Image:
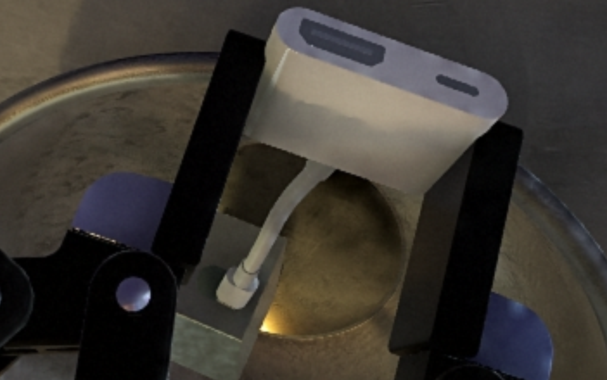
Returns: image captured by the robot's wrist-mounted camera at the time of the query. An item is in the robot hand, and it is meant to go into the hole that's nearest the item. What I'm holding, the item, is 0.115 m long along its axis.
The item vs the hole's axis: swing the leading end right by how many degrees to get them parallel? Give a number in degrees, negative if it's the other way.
11
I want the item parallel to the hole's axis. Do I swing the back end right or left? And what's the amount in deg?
Left, 11°
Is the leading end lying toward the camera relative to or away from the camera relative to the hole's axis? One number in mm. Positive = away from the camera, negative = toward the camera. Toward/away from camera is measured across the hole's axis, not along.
-6.5
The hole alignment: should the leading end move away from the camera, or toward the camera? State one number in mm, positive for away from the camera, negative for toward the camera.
6.5
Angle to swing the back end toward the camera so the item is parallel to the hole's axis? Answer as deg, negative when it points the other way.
-4
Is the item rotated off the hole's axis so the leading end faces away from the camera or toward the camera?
Away
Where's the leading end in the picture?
[226, 304]
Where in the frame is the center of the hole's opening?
[218, 284]
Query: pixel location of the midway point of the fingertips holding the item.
[361, 95]
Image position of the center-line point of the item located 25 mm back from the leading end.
[248, 272]
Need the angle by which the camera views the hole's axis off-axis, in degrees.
24°
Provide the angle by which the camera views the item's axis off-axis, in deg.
22°
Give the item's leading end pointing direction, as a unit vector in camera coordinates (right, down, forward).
[-0.23, 0.49, 0.84]
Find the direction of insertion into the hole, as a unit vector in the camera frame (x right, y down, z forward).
[-0.05, 0.57, 0.82]
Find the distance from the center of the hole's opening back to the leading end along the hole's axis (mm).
1.8 mm
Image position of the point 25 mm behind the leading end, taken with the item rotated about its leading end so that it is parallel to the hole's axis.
[230, 263]
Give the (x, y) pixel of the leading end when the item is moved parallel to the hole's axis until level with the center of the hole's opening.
[226, 307]
